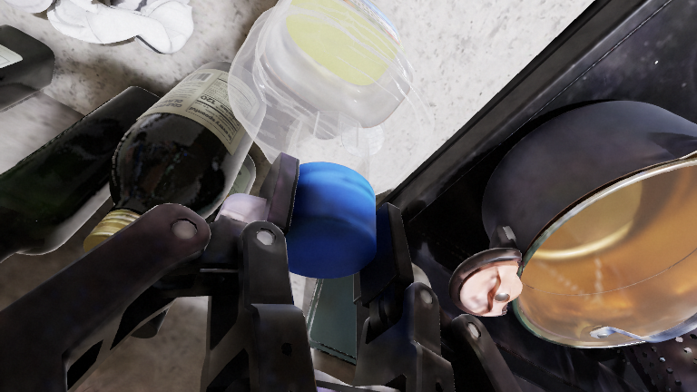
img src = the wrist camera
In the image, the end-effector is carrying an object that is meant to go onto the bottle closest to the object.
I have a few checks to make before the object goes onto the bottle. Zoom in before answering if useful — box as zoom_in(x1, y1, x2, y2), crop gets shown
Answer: zoom_in(230, 80, 410, 260)
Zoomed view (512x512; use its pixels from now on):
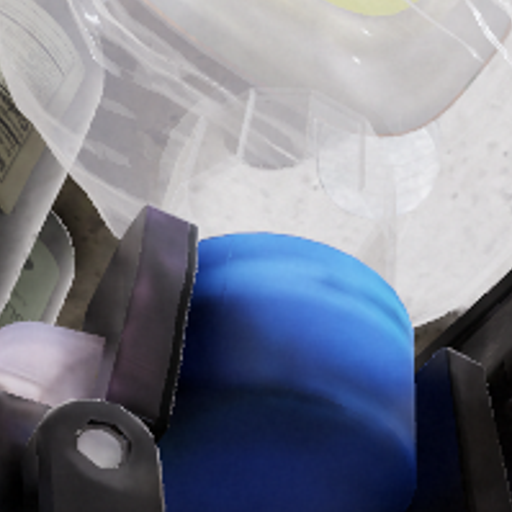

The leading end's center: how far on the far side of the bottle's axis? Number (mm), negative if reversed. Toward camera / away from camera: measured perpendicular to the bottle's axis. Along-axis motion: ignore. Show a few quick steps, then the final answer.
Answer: Leading end at [270, 334], bottle at [276, 262]
Gap along the axis ≈ 7.3 mm
Pushed straight on, it lands at [273, 305]
Its miss has a component of 42.6 px to the far side
Scale that way ≈ 5.49 px/mm
Offset = 42.6 / 5.49 = 7.8 mm
Final answer: 7.8

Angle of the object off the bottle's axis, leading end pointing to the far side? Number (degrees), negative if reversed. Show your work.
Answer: If it were straight, the object would be seen about 38° from end-on
It's seen about 48° from end-on
Its back end leans 48 - 38 = 10° to the far side, so its leading end points to the near side
Final answer: -10
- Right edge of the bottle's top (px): [397, 278]
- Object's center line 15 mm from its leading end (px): [260, 416]
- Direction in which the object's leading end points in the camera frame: [0.05, -0.74, 0.67]
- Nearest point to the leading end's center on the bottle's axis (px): [272, 291]
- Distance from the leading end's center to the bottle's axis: 7.8 mm
